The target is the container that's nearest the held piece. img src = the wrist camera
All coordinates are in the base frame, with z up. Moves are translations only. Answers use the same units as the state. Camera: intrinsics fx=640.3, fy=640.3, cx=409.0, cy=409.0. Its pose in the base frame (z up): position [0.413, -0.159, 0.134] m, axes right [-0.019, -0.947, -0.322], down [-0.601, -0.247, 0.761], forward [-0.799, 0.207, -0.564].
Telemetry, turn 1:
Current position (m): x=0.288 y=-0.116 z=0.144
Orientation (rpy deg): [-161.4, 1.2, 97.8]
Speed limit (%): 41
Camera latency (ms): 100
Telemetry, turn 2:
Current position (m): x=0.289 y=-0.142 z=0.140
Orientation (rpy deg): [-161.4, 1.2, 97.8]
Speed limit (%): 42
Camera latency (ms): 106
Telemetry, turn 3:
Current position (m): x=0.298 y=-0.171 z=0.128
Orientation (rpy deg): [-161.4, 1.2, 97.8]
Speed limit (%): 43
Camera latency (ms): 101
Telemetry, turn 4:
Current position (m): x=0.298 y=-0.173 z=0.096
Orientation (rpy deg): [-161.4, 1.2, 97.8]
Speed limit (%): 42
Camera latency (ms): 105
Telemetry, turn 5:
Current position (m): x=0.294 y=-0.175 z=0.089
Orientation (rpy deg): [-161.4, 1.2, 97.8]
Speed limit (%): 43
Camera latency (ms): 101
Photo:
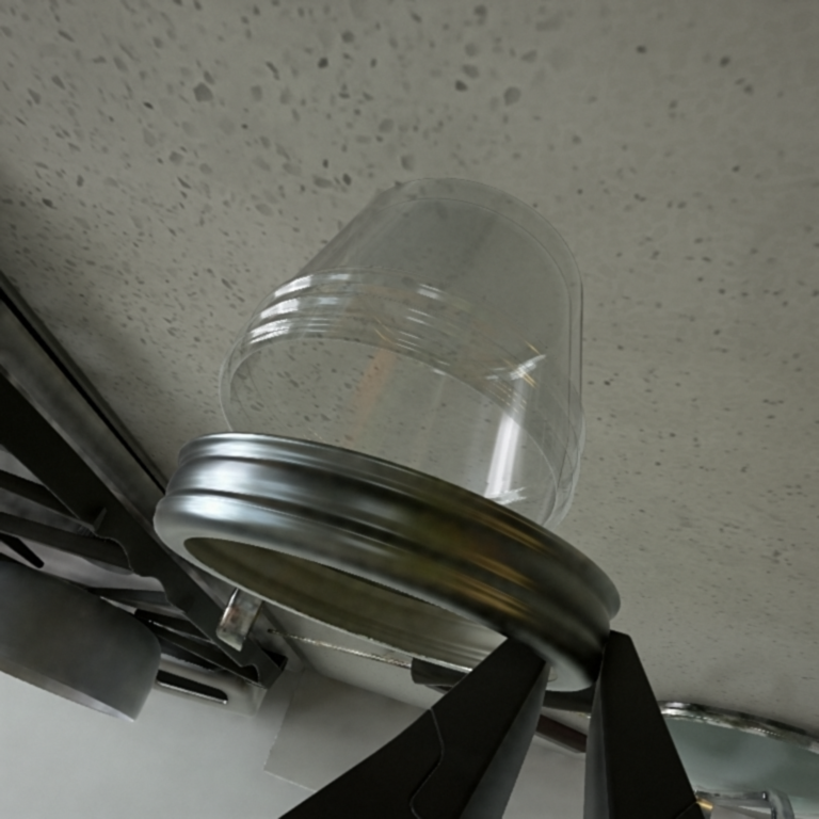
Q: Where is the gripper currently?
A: x=0.294 y=-0.175 z=0.089
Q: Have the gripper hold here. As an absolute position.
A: x=0.294 y=-0.175 z=0.089
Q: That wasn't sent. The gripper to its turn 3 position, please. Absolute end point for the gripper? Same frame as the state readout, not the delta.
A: x=0.298 y=-0.171 z=0.128
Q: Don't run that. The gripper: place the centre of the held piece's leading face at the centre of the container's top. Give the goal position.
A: x=0.291 y=-0.166 z=0.070
